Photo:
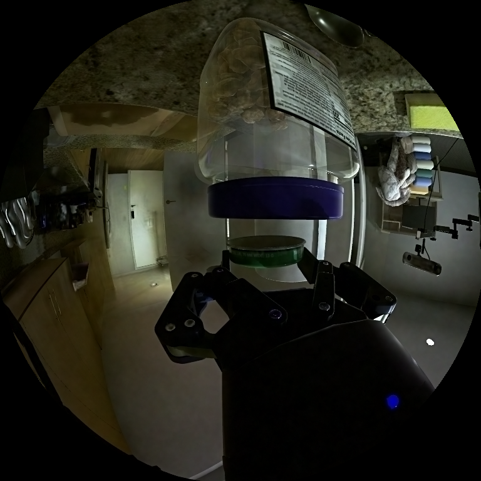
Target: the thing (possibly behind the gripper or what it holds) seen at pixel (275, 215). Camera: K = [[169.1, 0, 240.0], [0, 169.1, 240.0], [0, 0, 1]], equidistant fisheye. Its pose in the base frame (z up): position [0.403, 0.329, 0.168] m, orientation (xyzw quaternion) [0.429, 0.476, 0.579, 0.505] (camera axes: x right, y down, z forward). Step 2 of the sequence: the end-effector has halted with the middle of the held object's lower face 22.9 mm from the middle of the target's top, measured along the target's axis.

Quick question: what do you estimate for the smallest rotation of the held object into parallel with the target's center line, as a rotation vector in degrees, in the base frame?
[1, 2, 0]
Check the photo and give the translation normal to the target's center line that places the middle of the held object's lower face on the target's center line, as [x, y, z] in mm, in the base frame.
[-9.7, 6.0, 0.0]
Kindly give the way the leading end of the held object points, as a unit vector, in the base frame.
[0.03, -0.02, -1.00]
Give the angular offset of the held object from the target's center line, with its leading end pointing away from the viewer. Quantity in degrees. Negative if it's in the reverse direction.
1
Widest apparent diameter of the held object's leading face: 80 px
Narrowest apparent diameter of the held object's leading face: 13 px
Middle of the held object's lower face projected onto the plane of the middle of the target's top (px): x=265, y=215
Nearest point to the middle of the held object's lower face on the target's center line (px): x=275, y=241
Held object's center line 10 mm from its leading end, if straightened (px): x=265, y=250
